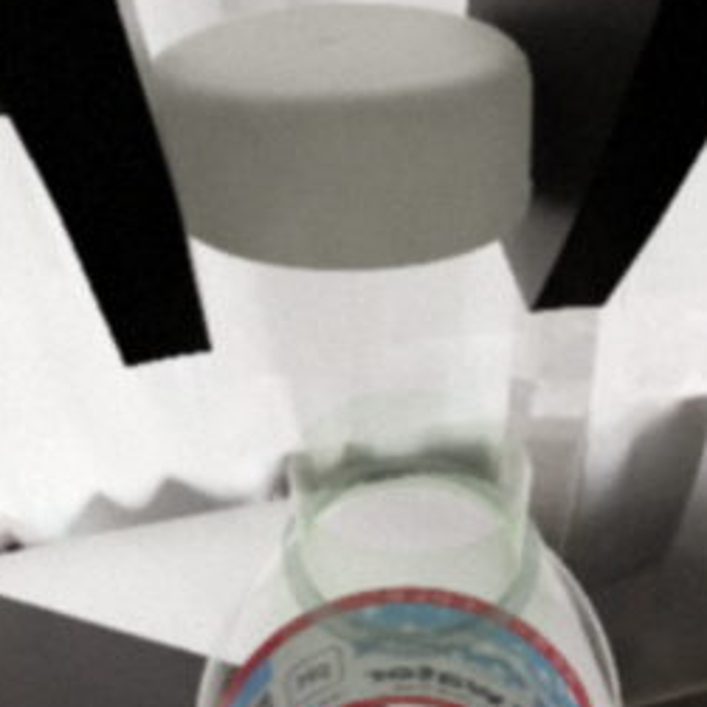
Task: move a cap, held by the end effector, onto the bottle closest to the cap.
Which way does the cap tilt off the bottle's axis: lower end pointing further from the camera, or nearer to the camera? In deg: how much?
6° further

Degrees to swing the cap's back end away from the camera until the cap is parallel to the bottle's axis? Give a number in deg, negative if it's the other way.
6

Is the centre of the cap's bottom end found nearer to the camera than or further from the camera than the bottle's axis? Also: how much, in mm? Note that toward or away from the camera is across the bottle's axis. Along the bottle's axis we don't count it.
1 mm further

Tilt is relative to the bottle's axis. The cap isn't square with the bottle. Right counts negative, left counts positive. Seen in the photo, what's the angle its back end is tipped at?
-3°

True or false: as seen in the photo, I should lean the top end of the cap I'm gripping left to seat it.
True

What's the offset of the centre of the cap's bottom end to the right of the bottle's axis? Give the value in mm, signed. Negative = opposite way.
-3

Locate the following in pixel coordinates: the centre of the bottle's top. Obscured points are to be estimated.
x=410, y=540

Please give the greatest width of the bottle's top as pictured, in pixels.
259

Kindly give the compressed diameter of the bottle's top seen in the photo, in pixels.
191

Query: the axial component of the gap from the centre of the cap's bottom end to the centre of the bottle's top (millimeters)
40

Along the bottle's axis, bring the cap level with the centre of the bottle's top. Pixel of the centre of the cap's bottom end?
x=383, y=536

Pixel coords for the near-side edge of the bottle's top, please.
x=413, y=649

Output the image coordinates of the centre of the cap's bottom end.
x=347, y=176
